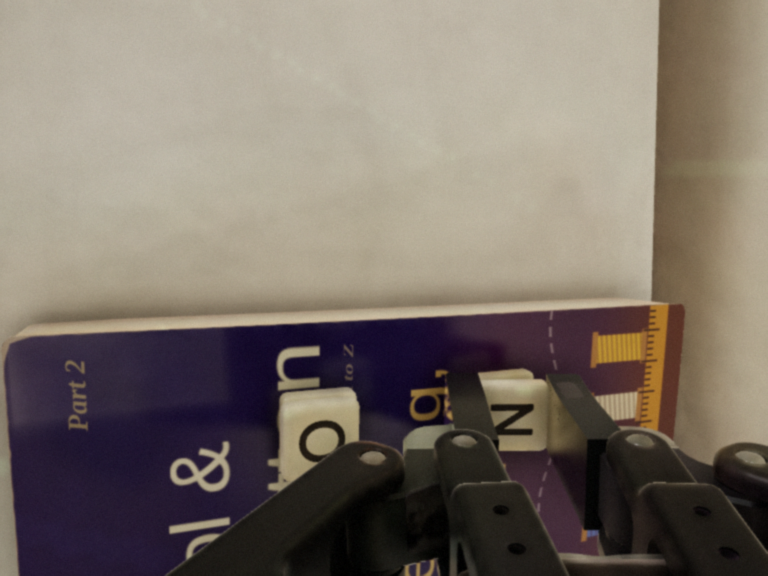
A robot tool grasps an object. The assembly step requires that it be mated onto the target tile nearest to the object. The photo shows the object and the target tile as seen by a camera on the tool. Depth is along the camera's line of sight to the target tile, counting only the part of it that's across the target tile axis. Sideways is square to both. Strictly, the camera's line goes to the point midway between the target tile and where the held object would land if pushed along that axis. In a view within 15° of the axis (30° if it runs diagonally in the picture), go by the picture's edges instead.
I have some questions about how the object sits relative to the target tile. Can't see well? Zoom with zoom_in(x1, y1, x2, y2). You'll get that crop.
zoom_in(430, 350, 560, 480)
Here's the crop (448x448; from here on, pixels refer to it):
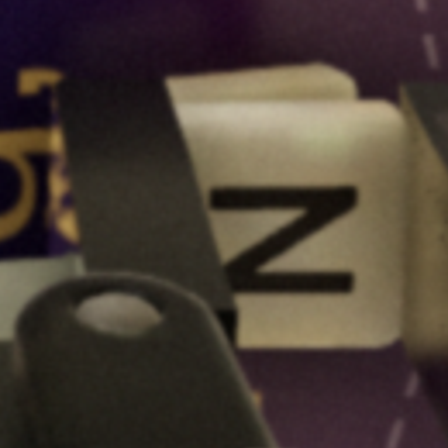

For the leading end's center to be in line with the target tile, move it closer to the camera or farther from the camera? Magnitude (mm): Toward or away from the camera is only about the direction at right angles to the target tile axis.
farther, 2.6 mm

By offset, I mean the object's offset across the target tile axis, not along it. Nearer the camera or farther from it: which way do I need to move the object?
Farther from it.

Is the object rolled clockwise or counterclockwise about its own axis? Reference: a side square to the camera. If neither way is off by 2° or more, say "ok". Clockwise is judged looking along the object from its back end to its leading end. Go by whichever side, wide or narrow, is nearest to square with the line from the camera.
clockwise

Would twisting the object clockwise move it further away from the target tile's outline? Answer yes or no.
No

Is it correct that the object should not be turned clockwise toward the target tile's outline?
No

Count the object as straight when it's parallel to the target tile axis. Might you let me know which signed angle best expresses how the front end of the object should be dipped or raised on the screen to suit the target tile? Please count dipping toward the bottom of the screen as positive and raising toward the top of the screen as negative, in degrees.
+17.0°

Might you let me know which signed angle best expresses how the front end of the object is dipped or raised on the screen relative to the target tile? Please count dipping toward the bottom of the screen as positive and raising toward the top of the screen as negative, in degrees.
-17.0°

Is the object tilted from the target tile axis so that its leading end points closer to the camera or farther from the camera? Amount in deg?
farther, 15.0°

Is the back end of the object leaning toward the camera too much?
Yes
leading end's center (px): (272, 213)
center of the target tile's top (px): (255, 199)
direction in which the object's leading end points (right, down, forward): [0.03, -0.26, 0.97]
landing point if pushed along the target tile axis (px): (232, 187)
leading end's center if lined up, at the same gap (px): (297, 225)
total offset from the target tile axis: 2.6 mm
